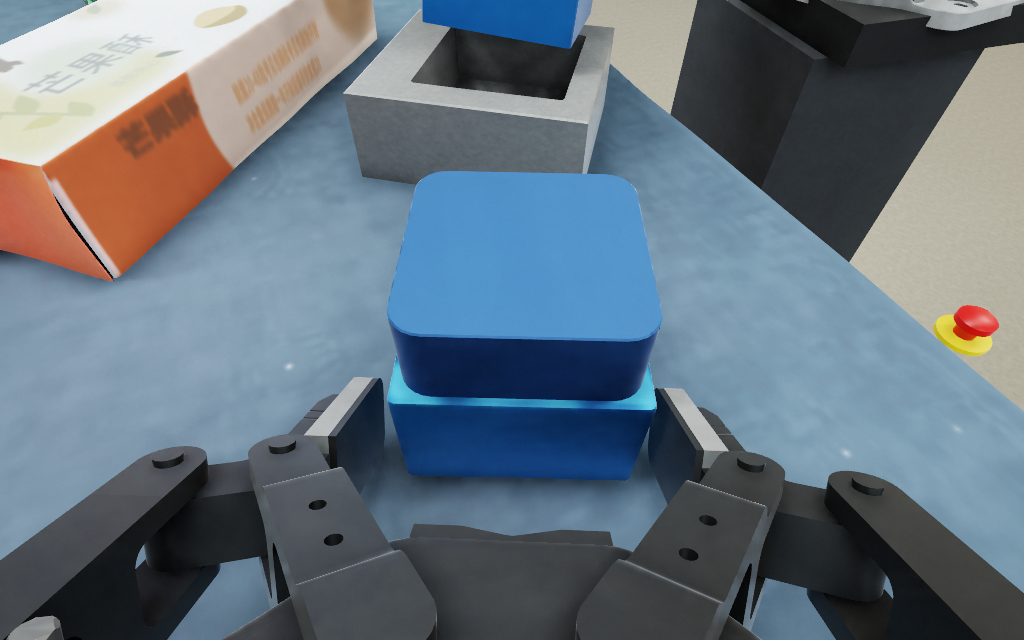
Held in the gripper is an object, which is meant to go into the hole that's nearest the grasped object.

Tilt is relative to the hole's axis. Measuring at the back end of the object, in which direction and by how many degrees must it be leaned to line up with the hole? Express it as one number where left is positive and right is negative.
+5.5°
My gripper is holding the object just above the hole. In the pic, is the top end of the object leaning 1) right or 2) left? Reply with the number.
1
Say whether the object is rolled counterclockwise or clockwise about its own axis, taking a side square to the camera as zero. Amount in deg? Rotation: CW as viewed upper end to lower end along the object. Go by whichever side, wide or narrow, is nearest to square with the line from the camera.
Clockwise, 12.4°
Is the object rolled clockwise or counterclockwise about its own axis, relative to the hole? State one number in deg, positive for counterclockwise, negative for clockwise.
-1.0
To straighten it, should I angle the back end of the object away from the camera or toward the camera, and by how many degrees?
Toward the camera, 6.1 degrees
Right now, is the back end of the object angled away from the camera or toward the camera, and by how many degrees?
Away from the camera, 6.1 degrees
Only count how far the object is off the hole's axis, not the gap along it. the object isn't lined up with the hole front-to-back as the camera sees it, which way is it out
back, away from the camera
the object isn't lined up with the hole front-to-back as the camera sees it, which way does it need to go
forward, toward the camera
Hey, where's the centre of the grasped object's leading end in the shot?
(512, 17)
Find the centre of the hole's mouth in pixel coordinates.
(503, 57)
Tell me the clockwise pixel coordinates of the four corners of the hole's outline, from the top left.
(454, 22), (586, 35), (563, 100), (408, 82)
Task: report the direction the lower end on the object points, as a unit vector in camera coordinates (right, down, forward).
[-0.10, 0.73, 0.67]
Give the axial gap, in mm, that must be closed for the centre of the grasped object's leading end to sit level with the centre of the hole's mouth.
9.1 mm
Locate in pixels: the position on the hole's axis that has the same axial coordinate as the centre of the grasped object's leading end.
(503, 35)
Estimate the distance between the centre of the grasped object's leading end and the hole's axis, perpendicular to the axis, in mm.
21.2 mm
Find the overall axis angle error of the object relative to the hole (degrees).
8.2°
